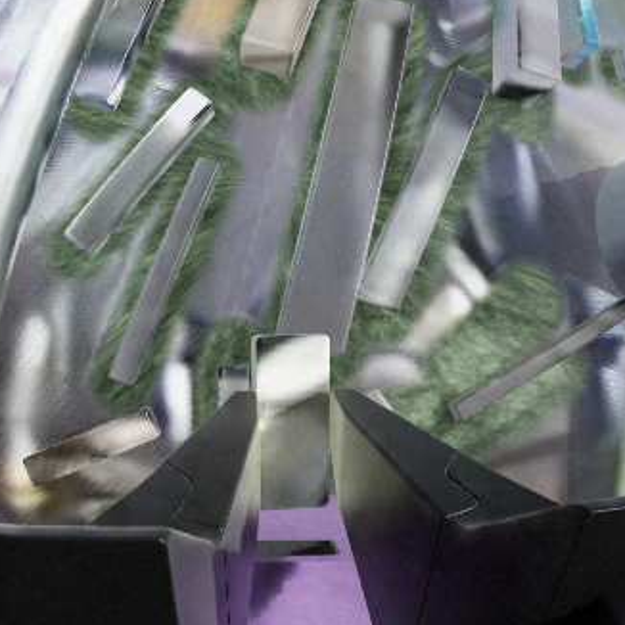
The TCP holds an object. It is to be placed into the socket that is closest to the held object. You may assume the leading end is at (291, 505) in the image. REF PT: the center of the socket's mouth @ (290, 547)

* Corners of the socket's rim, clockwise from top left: (247, 540), (329, 540), (337, 554), (248, 555)
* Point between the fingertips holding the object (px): (286, 416)
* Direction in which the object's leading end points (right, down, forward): [0.02, 0.99, 0.11]
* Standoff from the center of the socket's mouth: 9.2 mm
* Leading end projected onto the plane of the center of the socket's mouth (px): (290, 550)
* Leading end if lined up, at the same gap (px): (291, 503)
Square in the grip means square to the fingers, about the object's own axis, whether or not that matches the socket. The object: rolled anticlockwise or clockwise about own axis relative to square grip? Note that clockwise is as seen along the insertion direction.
Anticlockwise
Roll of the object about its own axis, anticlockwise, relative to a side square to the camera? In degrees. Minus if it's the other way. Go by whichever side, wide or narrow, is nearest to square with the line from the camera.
12
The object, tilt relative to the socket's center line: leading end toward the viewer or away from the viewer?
Away
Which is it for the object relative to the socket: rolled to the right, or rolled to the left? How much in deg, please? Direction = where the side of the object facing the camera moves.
Right, 6 degrees
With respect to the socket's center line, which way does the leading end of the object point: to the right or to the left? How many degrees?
Right, 1 degree
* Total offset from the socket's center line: 1.5 mm
